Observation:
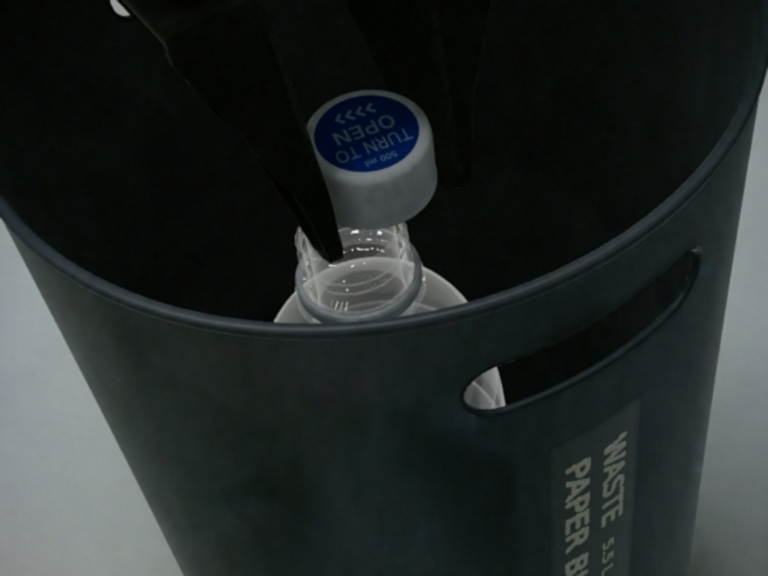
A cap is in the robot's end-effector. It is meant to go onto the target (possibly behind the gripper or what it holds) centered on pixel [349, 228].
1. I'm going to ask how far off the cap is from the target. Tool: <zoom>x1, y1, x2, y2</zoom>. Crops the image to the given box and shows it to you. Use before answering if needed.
<zoom>280, 110, 520, 350</zoom>
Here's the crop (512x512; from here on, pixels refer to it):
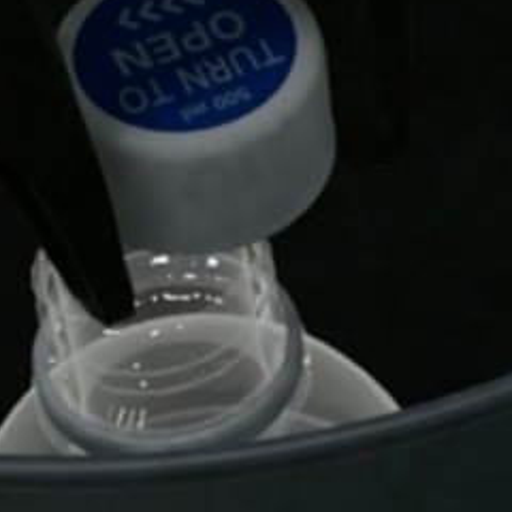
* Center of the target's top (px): (148, 252)
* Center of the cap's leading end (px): (196, 150)
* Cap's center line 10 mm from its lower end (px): (189, 89)
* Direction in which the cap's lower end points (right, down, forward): [0.08, 0.62, 0.78]
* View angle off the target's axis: 44.3°
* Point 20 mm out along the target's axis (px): (124, 126)
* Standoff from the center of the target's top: 0.0083 m
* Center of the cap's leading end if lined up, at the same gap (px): (138, 201)
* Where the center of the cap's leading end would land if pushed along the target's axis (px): (205, 202)
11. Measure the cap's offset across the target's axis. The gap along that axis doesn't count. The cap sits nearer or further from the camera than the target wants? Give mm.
Further, 6.3 mm.
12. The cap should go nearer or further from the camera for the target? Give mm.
Nearer, 6.3 mm.
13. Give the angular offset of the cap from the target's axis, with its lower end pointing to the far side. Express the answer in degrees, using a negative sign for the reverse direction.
3.5
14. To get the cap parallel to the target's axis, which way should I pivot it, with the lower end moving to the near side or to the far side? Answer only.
Near side
